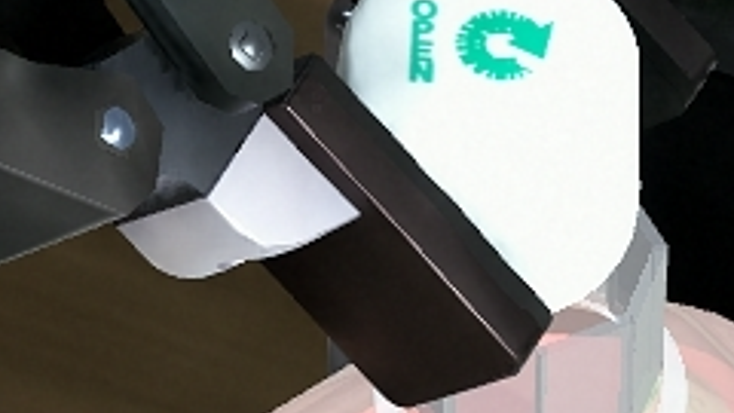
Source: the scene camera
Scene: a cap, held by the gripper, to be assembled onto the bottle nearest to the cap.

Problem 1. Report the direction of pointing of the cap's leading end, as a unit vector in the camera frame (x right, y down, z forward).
[-0.04, 0.60, 0.80]
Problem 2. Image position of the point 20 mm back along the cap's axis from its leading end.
[488, 74]
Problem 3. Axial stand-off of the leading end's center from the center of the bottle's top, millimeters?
6 mm
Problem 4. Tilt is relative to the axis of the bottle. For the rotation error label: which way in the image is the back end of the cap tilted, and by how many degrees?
Right, 3°
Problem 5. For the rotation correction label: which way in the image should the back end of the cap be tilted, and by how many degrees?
Left, 3°
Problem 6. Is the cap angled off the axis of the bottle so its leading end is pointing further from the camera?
yes
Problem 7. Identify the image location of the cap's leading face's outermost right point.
[637, 207]
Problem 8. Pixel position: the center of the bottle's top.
[533, 252]
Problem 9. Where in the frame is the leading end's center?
[477, 199]
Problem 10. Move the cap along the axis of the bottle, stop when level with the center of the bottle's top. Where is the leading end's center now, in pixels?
[476, 235]
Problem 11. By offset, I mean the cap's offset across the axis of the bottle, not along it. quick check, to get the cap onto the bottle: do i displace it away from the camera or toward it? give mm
toward the camera, 2 mm
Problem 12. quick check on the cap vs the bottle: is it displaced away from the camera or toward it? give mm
away from the camera, 2 mm
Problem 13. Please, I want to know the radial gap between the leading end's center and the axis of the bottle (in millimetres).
6 mm
